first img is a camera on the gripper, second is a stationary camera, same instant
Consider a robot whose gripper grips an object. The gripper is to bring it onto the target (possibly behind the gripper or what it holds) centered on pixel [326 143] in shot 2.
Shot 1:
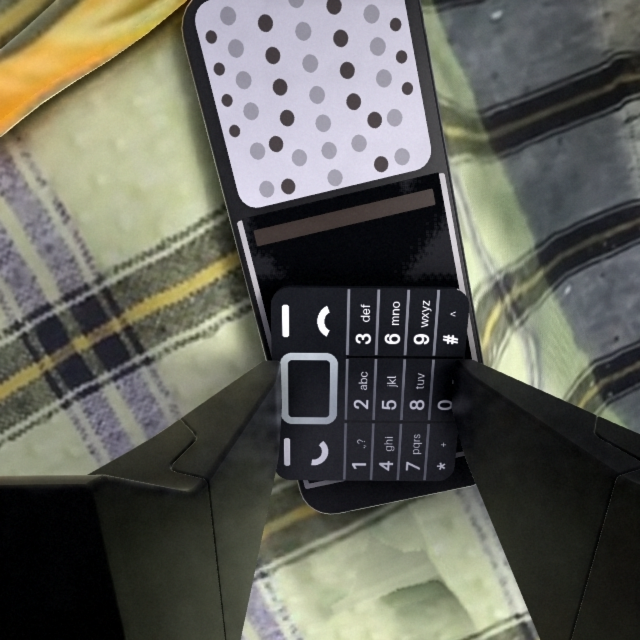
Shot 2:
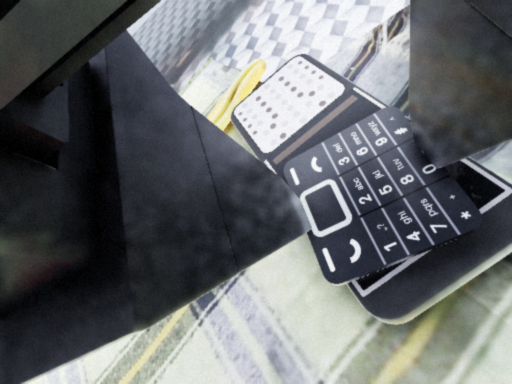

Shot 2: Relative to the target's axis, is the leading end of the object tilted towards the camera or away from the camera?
away

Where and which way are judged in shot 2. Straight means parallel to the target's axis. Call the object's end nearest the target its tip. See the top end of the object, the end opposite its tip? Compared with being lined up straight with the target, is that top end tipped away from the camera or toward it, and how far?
Toward the camera, 5 degrees.

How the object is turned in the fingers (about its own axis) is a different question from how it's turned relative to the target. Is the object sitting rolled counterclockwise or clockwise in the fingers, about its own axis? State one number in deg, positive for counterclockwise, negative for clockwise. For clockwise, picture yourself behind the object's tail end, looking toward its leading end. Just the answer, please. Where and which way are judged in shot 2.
-1

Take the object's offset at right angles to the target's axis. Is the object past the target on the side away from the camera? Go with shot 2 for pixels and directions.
No

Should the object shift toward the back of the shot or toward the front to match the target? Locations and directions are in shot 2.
Toward the back

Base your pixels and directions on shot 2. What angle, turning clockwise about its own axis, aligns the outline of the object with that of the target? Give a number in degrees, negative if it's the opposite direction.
-14

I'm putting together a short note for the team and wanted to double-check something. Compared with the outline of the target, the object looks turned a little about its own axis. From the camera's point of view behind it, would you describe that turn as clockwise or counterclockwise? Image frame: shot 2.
Clockwise

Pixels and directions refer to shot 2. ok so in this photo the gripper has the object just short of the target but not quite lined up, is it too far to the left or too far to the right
too far to the right

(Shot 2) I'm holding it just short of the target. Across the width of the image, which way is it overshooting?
To the right.
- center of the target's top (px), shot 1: [352, 260]
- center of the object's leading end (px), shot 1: [365, 385]
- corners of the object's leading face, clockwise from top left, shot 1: [271, 284], [467, 286], [450, 474], [275, 473]
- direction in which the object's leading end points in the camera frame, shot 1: [0.00, -0.27, 0.96]
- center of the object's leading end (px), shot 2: [365, 191]
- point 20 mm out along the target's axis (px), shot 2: [306, 107]
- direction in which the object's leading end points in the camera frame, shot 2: [0.48, 0.41, 0.78]
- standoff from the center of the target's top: 0.29 cm
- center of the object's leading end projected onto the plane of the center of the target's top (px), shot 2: [367, 196]
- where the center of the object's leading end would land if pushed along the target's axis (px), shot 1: [364, 381]
